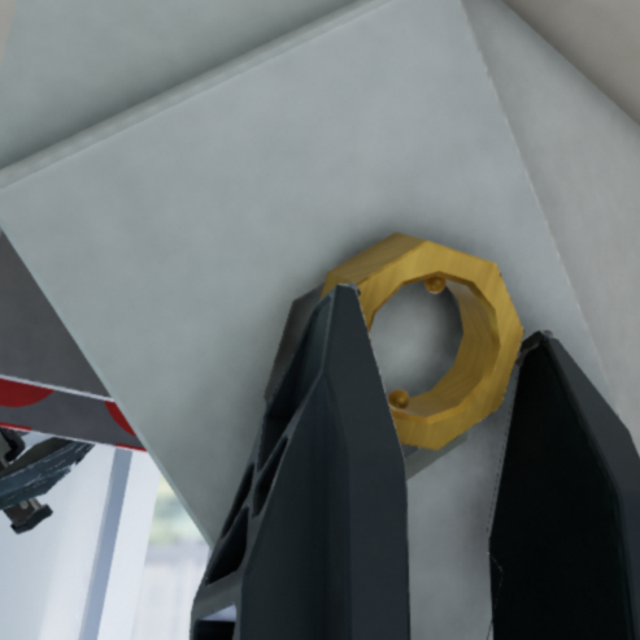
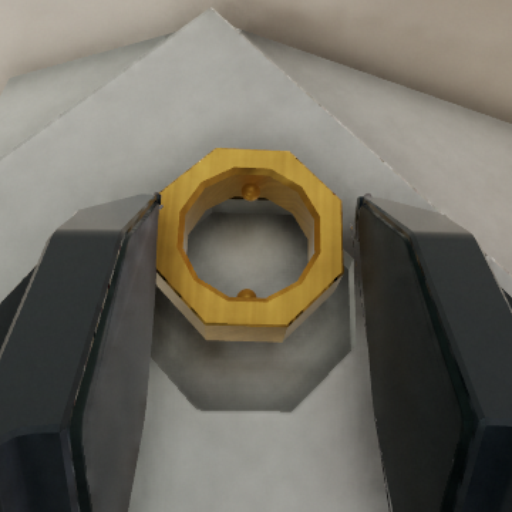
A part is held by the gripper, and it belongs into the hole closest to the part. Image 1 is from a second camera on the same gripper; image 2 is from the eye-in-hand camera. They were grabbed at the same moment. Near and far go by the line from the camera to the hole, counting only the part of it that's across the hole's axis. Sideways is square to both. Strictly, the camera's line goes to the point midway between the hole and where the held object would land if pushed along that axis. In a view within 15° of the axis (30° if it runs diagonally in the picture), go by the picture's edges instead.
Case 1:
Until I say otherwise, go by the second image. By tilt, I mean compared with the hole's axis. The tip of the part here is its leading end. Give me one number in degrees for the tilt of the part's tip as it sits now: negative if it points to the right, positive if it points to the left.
+2°
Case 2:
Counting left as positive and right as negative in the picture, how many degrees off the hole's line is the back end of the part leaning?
-2°
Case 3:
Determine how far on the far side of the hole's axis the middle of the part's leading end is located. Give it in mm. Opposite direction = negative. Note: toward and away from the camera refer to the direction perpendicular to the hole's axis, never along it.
6.5
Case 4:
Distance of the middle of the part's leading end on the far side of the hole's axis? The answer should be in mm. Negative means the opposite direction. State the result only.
6.5
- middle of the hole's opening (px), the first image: (385, 375)
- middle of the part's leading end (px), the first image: (401, 333)
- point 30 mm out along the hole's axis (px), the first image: (483, 435)
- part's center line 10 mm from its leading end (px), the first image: (433, 349)
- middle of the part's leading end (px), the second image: (247, 254)
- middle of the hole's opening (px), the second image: (248, 298)
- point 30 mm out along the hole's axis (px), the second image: (248, 230)
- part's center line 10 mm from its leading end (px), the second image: (249, 231)
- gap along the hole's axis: 1.7 mm
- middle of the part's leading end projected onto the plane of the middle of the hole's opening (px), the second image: (247, 257)
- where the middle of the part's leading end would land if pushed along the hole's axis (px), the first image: (396, 331)
